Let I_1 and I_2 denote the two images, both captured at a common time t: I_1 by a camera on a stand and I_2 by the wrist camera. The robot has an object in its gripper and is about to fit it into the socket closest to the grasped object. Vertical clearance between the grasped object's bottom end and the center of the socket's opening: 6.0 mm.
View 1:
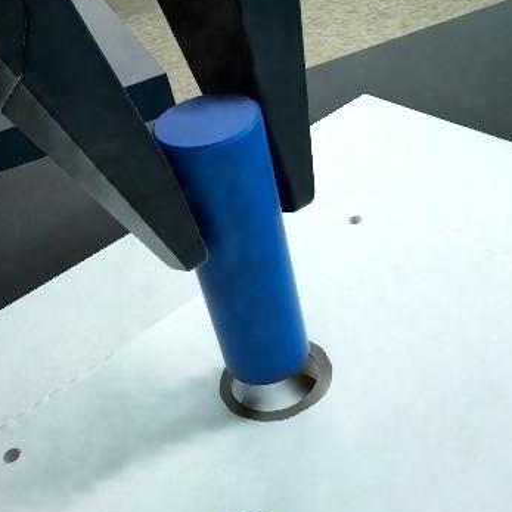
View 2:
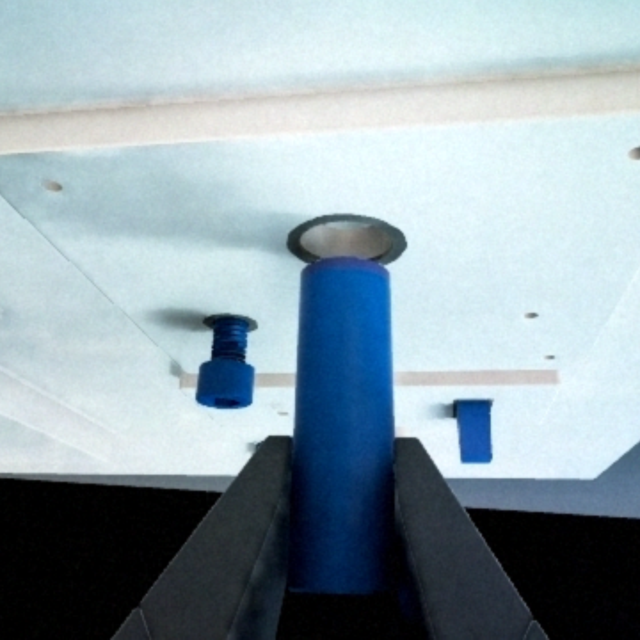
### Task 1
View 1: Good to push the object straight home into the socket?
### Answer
Yes. It's lined up and straight, so guide it straight in.
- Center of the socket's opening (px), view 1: (274, 376)
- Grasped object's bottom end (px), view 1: (267, 354)
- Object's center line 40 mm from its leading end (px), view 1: (219, 174)
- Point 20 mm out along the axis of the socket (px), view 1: (252, 298)
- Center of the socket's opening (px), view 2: (346, 244)
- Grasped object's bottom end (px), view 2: (345, 273)
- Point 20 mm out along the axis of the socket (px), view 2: (344, 350)
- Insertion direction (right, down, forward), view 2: [0.03, -0.86, 0.51]
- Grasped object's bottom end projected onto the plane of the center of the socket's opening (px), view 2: (345, 244)
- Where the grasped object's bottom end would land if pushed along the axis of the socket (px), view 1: (273, 376)
